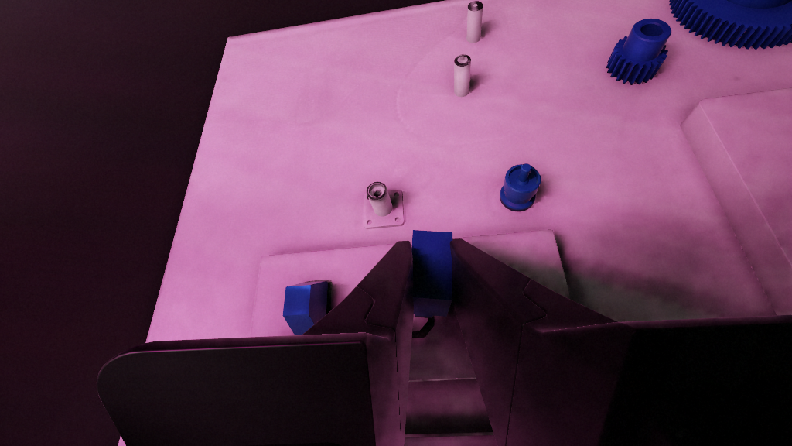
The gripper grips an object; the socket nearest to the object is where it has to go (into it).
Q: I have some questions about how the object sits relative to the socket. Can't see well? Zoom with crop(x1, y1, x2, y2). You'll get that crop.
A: crop(380, 240, 500, 360)
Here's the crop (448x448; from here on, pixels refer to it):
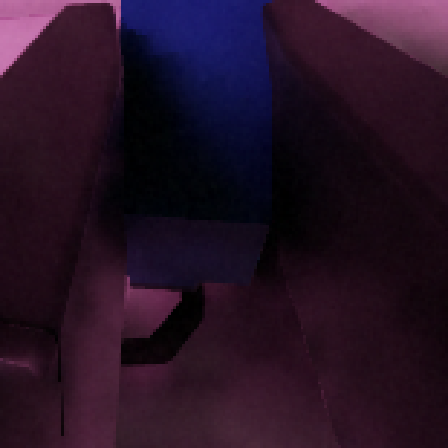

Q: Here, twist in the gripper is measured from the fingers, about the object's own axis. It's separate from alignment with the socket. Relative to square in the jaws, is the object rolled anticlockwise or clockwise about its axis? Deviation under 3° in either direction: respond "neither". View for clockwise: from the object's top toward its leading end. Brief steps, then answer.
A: Across its leading end, its midline runs from [133, 200] to [218, 206]
Square in the fingers, that would run from [134, 204] to [217, 201]
So it's rolled about 7° clockwise
Answer: Clockwise

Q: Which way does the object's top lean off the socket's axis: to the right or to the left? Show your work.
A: Leading end at [175, 203]
20 mm back along its center line: [188, 119]
If it were straight, that would be at [158, 139]
The difference has a component of 30.3 px to the right
At about 12.37 px/mm, that's 30.3 / 12.37 = 2.4 mm
Its top leans asin(2.4 / 20) = 7° that way, so its leading end points to the left
Answer: Right

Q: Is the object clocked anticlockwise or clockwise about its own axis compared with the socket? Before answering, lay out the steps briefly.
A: Across its leading end, its midline runs from [133, 200] to [218, 206]
Matched to the socket, that would run from [133, 204] to [217, 201]
So it's rolled about 6° clockwise
Answer: Clockwise

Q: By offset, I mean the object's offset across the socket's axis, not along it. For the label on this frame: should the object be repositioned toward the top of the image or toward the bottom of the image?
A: Bottom

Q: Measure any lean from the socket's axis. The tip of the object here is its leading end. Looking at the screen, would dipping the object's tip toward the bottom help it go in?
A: No

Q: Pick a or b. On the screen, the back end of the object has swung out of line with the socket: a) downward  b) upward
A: b

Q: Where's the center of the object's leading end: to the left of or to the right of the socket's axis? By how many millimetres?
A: Right, 5.1 mm

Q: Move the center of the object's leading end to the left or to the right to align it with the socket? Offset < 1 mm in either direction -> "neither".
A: Left
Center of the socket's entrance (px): [126, 241]
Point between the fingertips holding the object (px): [173, 59]
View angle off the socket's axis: 14°
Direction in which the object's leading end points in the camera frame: [0.02, 0.51, 0.86]
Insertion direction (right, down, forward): [0.15, 0.44, 0.89]
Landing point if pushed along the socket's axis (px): [178, 213]
